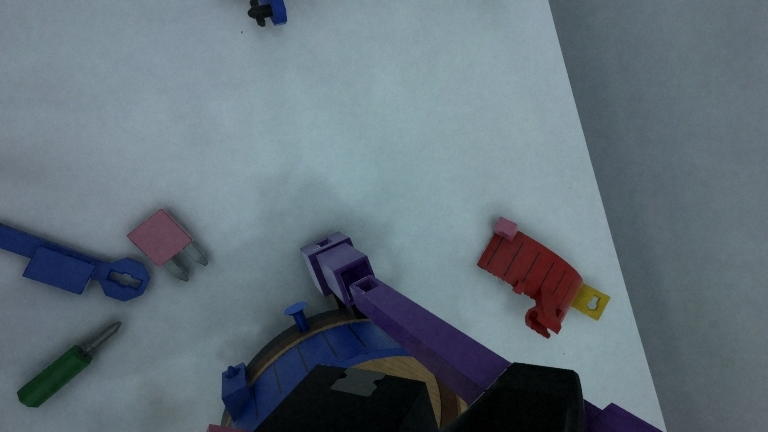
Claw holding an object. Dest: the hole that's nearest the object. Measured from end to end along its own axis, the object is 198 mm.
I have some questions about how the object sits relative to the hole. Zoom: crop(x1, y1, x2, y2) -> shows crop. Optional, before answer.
crop(320, 230, 420, 330)
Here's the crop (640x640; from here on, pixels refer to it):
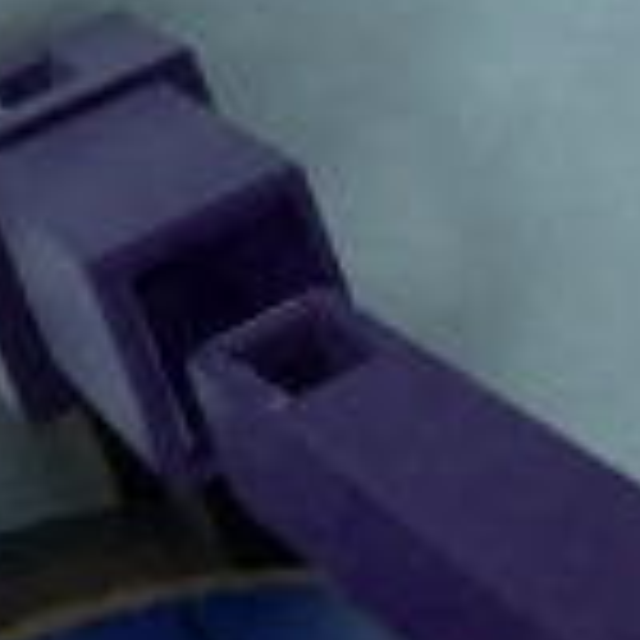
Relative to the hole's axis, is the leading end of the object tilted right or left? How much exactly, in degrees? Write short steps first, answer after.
Leading end at [258, 374]
50 mm back along its center line: [492, 548]
If it were straight, that would be at [444, 534]
The difference has a component of 49.8 px right
At about 11.38 px/mm, that's 49.8 / 11.38 = 4.4 mm
Its rear end leans asin(4.4 / 50) = 5° that way, so its leading end points left
Final answer: Left, 5°
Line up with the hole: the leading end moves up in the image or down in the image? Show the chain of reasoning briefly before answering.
Leading end at [258, 374], hole at [239, 328]
Gap along the axis ≈ 10.9 mm
Pushed straight in, it lands at [225, 346]
Its miss has a component of 17.5 px down in the image
Scale that way ≈ 9.48 px/mm
Offset = 17.5 / 9.48 = 1.8 mm
Final answer: Up
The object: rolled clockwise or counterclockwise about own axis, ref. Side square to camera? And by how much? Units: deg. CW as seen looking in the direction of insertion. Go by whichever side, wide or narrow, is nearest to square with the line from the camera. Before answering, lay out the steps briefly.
Across its leading end, its midline runs from [203, 402] to [311, 347]
Square to the camera, that would run from [221, 425] to [294, 324]
So it's rolled about 30° clockwise
Final answer: Clockwise, 30°
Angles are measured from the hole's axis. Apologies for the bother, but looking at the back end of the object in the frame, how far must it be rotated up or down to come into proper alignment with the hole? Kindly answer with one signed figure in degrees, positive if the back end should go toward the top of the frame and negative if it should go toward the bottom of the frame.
+2°
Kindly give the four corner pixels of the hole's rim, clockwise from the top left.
[115, 273], [289, 194], [358, 380], [188, 462]
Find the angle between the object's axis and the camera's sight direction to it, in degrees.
29°
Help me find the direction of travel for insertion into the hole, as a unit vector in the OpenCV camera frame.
[-0.36, -0.10, 0.93]
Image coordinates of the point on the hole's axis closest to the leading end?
[272, 354]
